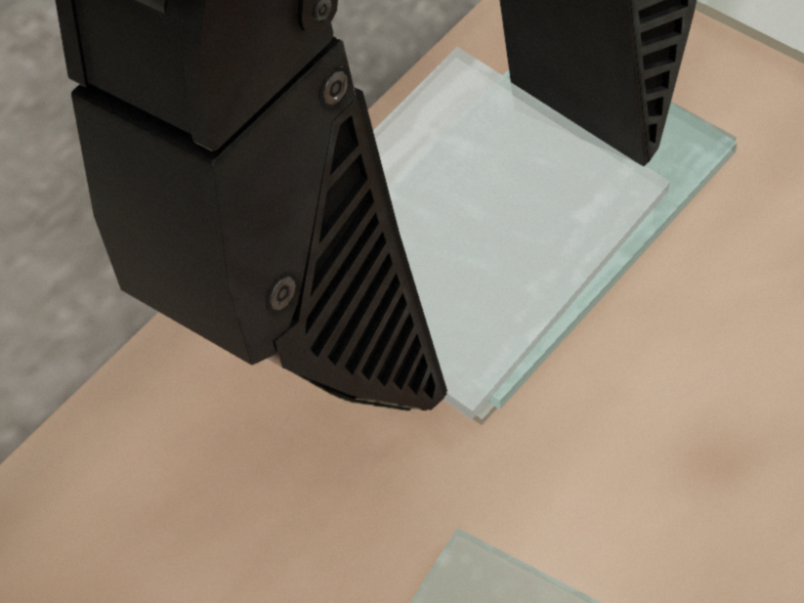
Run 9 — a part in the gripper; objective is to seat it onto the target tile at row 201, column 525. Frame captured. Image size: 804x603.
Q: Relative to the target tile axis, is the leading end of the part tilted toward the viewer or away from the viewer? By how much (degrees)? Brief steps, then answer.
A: Leading end at [463, 227]
10 mm back along its center line: [467, 192]
If it were straight, that would be at [462, 190]
The difference has a component of 2.1 px toward the viewer
At about 5.04 px/mm, that's 2.1 / 5.04 = 0.4 mm
Its tail end leans asin(0.4 / 10) = 2° that way, so its leading end points away from the viewer
Answer: 2° away

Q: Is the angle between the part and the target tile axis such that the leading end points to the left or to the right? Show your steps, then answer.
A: Leading end at [463, 227]
10 mm back along its center line: [467, 192]
If it were straight, that would be at [462, 190]
The difference has a component of 4.2 px to the right
At about 6.3 px/mm, that's 4.2 / 6.3 = 0.7 mm
Its tail end leans asin(0.7 / 10) = 4° that way, so its leading end points to the left
Answer: Left

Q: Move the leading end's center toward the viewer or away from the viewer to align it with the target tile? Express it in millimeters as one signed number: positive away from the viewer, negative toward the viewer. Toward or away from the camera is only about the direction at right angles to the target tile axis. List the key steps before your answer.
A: Leading end at [463, 227], target tile at [525, 201]
Gap along the axis ≈ 24.6 mm
Pushed straight on, it lands at [464, 309]
Its miss has a component of 108.9 px toward the viewer
Scale that way ≈ 4.61 px/mm
Offset = 108.9 / 4.61 = 23.6 mm
Answer: 23.6

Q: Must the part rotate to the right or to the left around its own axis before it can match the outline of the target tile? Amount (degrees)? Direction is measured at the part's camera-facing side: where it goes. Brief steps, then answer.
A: Across its leading end, its midline runs from [357, 157] to [573, 301]
Matched to the target tile, that would run from [360, 154] to [571, 304]
So it's rolled about 2° to the right
Answer: 2° left

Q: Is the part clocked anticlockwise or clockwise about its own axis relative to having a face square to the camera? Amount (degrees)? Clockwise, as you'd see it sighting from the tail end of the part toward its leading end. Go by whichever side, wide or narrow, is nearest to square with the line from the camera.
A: 32° clockwise
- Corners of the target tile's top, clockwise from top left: [301, 265], [547, 28], [739, 141], [500, 403]
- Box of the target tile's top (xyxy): [301, 28, 739, 403]
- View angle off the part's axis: 33°
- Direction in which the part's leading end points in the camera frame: [-0.05, 0.55, 0.84]
